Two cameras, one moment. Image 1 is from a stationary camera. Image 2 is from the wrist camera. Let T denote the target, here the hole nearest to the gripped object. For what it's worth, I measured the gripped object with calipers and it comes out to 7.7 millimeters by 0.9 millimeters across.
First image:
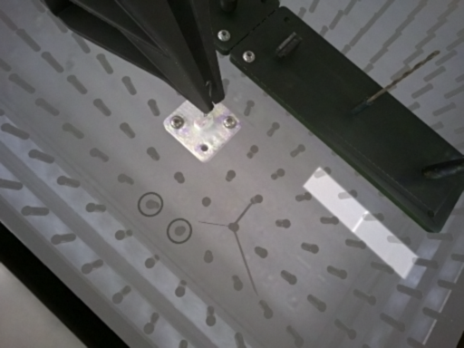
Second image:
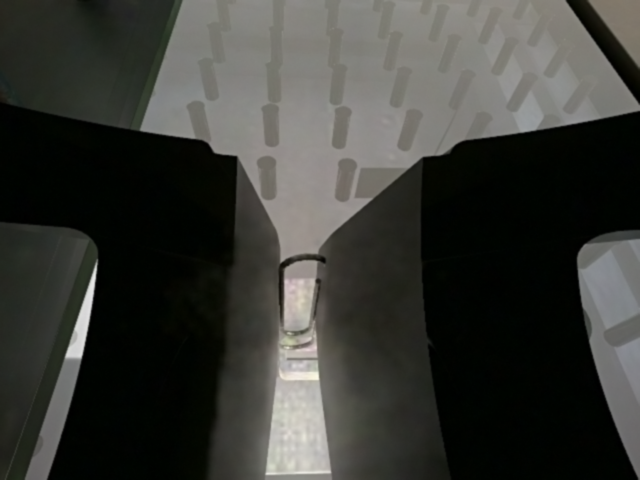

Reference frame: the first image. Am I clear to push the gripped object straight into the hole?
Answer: No. Twist the gripped object 6 degrees clockwise, as seen from its top. Move the gripped object 2.6 mm left and 2.0 mm to the near side. Then guide it straight in.

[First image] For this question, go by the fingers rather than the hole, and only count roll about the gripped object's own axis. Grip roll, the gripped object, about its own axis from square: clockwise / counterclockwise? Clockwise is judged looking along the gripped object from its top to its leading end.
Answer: counterclockwise

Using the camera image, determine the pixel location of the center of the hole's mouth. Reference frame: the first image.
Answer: (203, 118)

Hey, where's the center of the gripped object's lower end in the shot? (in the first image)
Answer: (207, 114)

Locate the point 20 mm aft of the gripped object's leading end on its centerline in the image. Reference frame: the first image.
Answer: (207, 98)

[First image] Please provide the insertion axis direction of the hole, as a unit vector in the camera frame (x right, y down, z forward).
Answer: [-0.12, 0.20, 0.97]

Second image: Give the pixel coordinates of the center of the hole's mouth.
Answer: (311, 353)

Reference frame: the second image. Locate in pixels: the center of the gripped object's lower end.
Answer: (295, 348)

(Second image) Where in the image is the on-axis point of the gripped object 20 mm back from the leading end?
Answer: (298, 306)

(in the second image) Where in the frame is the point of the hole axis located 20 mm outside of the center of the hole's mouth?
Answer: (316, 314)

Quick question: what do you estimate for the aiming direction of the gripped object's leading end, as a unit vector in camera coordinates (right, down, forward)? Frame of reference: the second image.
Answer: [-0.08, 0.55, 0.83]

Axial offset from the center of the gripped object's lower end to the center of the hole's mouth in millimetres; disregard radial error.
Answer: 1.9 mm

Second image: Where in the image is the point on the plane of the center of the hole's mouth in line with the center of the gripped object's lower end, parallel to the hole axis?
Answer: (294, 351)

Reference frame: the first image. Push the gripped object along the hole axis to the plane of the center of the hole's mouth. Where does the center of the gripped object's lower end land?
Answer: (207, 116)
